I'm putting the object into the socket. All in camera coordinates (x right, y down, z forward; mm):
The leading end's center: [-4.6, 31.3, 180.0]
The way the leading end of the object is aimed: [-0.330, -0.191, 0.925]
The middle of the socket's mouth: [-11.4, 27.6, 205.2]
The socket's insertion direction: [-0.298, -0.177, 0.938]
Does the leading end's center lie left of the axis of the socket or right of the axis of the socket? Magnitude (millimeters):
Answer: left, 1.0 mm

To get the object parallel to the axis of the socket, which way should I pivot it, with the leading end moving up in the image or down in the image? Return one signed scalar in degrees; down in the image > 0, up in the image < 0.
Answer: +1

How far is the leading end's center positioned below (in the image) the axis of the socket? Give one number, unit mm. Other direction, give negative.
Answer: -1.0

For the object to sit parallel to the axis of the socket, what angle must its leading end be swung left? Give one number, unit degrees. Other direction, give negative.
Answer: -2
